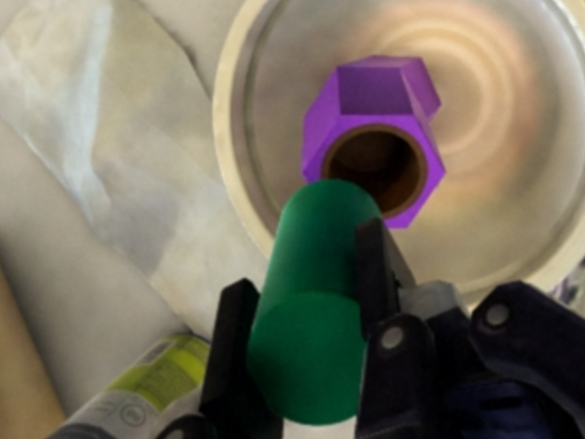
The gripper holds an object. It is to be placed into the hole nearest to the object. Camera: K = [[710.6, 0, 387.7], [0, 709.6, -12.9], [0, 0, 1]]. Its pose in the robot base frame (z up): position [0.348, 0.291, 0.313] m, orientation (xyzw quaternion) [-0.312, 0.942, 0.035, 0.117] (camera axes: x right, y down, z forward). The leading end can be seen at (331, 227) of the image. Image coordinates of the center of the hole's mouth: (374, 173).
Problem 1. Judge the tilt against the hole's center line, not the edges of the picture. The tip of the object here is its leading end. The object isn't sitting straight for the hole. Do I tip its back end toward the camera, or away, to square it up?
Away
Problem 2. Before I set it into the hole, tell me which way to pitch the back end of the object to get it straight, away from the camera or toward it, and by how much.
Away from the camera by 7°
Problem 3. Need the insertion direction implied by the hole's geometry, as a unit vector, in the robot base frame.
[0.40, 0.00, -0.91]
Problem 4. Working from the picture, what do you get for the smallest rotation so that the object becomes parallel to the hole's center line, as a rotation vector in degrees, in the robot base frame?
[-4, -6, -2]
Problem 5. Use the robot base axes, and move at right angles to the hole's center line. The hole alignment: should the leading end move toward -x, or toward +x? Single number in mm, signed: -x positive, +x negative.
10.8
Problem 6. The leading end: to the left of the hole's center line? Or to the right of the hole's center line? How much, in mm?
left, 14.6 mm
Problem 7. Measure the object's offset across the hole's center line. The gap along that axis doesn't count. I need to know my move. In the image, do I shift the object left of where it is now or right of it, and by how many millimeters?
Right of it, 14.6 mm
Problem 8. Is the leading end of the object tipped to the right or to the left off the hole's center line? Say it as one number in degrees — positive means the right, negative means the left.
2
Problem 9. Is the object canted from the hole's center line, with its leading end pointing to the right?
yes
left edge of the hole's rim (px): (328, 178)
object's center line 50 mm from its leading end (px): (322, 333)
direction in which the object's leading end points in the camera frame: [-0.04, -0.12, 0.99]
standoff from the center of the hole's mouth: 30.6 mm
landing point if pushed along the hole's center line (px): (329, 175)
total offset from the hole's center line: 14.6 mm
